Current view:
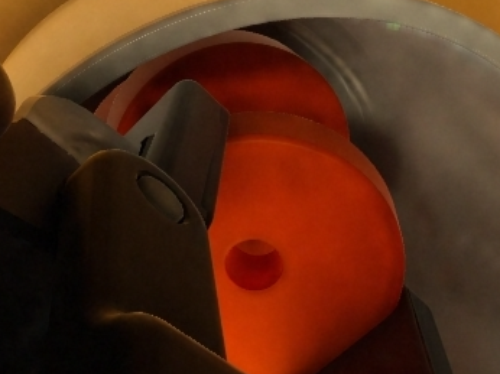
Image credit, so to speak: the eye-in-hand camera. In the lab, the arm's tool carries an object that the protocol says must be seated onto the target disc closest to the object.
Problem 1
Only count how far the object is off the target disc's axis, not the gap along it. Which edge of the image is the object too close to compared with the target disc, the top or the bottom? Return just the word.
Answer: bottom
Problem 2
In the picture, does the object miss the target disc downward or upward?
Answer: It misses downward in the picture.
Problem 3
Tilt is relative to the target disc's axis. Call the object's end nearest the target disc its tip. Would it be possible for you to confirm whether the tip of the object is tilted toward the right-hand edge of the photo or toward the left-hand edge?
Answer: It is tilted toward the right-hand edge.
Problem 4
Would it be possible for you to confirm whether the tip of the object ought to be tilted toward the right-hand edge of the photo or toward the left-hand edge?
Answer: It ought to be tilted toward the left-hand edge.
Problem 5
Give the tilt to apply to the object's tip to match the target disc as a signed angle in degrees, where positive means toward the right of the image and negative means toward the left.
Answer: -17.8°
